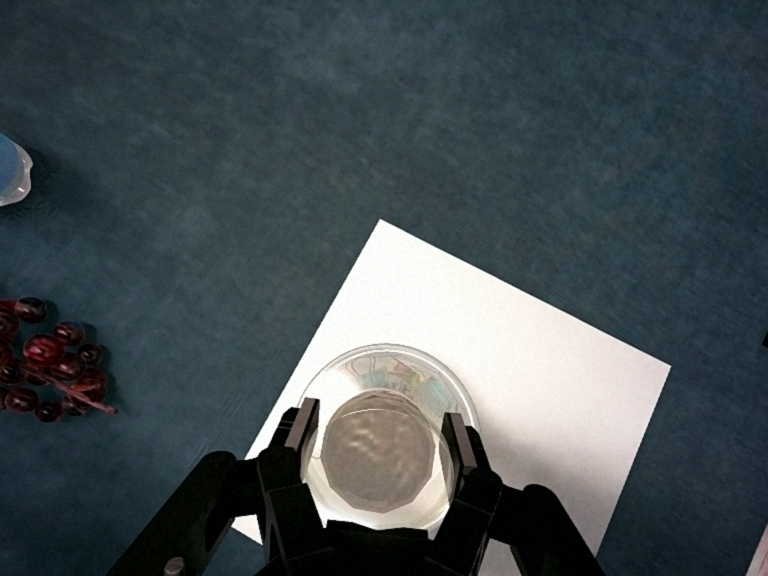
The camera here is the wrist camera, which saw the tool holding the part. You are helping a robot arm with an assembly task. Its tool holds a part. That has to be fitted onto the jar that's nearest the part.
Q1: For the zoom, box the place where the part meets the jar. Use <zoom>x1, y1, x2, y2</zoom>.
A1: <zoom>310, 350, 530, 570</zoom>
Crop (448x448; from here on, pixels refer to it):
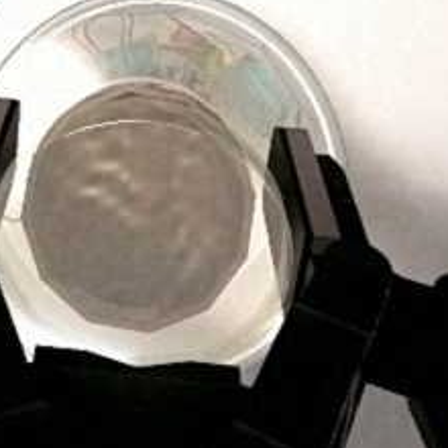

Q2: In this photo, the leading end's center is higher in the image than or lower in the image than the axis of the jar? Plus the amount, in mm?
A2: 2.7 mm lower

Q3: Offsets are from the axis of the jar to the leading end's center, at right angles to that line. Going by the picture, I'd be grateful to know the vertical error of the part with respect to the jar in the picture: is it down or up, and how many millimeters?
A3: Down, 2.7 mm

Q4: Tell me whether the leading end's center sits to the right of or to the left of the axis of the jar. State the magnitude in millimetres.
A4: 0.1 mm left

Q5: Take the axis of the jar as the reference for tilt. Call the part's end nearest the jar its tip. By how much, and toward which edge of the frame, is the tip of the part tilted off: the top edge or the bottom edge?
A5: 22.8° toward the top edge

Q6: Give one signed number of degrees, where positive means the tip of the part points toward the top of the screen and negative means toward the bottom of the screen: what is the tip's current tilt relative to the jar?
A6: 22.8
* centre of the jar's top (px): (138, 206)
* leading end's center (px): (138, 237)
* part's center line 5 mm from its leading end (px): (137, 252)
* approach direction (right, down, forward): [-0.01, 0.20, 0.98]

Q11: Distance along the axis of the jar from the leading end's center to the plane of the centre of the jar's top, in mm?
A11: Can't tell exactly from nearly end-on: roughly 14 to 37 mm. A look from the side would help.
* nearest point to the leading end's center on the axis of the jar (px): (138, 223)
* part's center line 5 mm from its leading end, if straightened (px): (138, 242)
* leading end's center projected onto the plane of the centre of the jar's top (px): (138, 219)
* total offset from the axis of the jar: 2.7 mm
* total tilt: 22.8°
